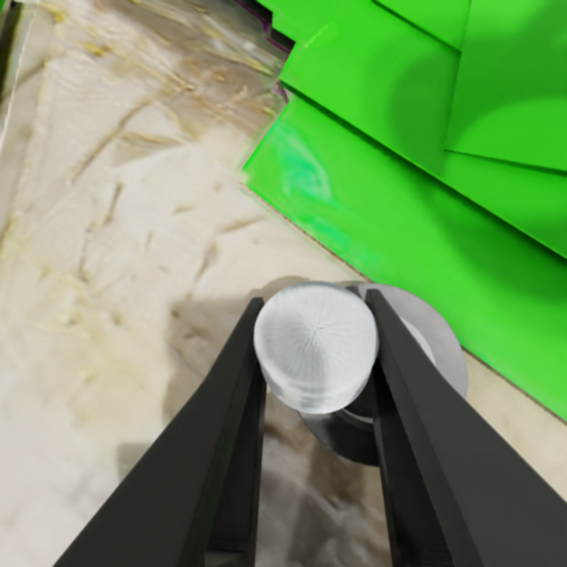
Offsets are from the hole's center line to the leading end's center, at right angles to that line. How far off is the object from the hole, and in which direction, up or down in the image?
3.4 mm up
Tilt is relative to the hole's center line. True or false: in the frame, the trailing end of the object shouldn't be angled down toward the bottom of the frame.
False
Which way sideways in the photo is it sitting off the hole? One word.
left
